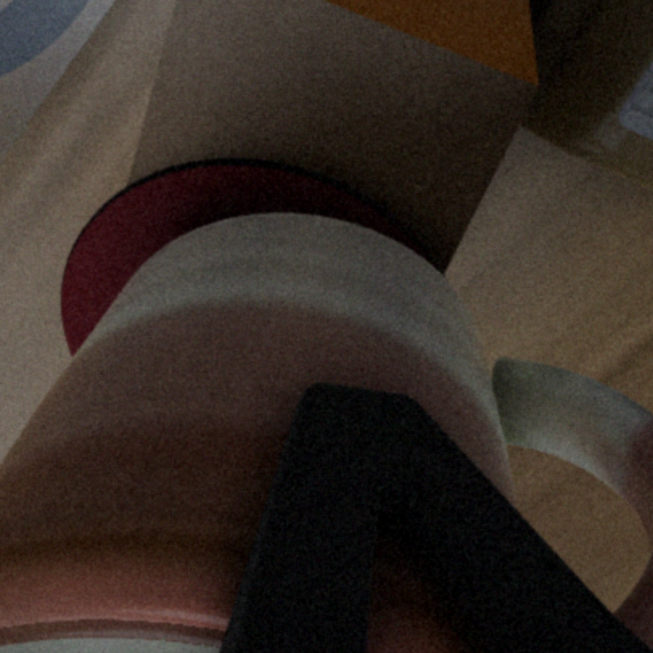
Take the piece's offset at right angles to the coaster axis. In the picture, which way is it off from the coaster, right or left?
right
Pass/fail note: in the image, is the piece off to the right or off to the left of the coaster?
Off to the right
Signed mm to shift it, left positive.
9 mm
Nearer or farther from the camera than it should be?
nearer
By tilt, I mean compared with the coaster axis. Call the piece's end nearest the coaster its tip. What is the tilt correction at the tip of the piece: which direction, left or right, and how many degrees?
Right, 3°
